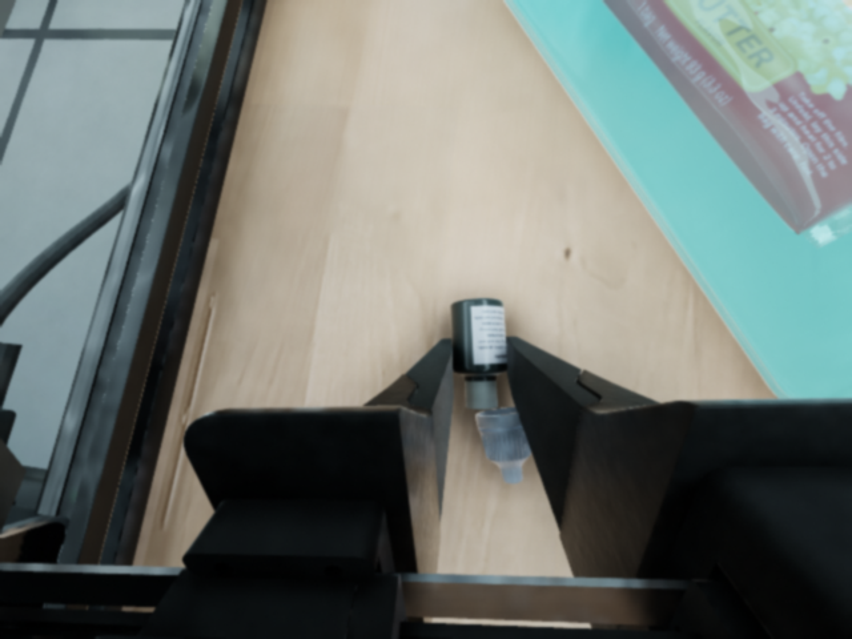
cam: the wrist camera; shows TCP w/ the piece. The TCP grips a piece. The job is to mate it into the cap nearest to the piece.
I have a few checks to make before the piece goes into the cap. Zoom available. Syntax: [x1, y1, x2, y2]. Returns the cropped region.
[400, 300, 570, 470]
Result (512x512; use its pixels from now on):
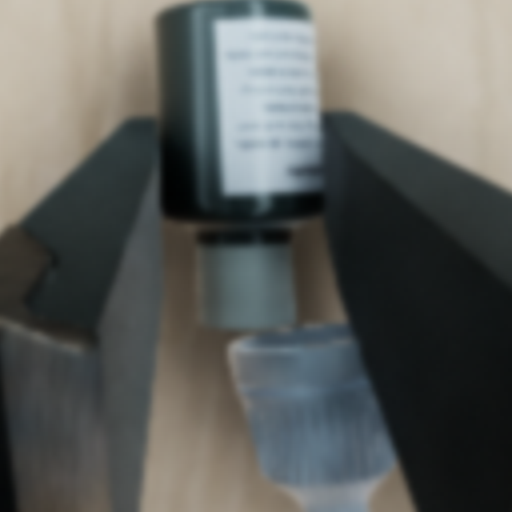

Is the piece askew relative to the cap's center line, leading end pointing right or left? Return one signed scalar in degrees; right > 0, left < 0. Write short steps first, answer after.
Leading end at [247, 321]
30 mm back along its center line: [233, 59]
If it were straight, that would be at [203, 64]
The difference has a component of 30.4 px right
At about 8.52 px/mm, that's 30.4 / 8.52 = 3.6 mm
Its tail end leans asin(3.6 / 30) = 7° that way, so its leading end points left
=> -7

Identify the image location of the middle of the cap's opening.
[304, 336]

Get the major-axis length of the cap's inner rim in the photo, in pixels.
133

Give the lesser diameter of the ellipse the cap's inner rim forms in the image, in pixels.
19

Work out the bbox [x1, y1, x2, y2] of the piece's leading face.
[199, 314, 295, 329]

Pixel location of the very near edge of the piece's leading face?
[246, 329]

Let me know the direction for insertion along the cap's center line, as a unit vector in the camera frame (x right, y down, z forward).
[0.14, 0.97, -0.18]

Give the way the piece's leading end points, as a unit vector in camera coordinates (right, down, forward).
[0.03, 0.99, -0.13]

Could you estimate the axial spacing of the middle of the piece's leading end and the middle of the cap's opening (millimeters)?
2.1

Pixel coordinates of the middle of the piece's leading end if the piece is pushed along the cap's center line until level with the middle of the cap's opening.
[250, 341]

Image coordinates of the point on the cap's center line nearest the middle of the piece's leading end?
[301, 316]

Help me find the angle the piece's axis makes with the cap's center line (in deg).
7
